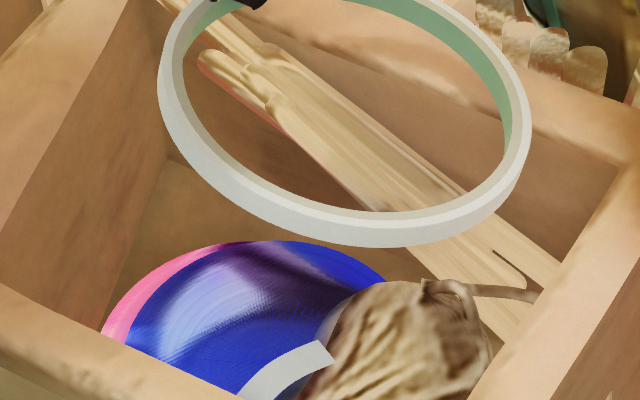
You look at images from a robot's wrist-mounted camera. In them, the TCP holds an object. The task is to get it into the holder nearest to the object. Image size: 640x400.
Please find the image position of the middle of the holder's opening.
[284, 202]
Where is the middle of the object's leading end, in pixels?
[342, 109]
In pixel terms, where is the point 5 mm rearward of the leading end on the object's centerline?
[347, 93]
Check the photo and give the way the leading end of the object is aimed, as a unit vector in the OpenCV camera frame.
[-0.21, 0.69, 0.69]
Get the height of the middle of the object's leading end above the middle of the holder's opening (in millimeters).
26 mm
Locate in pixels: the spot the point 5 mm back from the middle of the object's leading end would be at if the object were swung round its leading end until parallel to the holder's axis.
[341, 95]
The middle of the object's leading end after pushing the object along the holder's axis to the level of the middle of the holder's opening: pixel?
[348, 179]
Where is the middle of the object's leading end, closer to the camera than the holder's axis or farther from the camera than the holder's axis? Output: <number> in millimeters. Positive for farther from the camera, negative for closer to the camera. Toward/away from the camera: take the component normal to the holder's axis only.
5
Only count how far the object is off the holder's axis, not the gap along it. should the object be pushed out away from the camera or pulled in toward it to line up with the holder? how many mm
pulled in toward the camera, 5 mm
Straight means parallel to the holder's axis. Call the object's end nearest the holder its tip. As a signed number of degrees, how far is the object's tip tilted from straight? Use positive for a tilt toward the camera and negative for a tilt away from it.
+8°
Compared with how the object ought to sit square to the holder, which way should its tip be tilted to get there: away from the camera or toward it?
Away from the camera
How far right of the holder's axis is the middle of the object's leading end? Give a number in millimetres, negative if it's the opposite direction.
15
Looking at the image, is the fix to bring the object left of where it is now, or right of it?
The fix is to bring it left.
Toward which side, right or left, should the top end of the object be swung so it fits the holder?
left
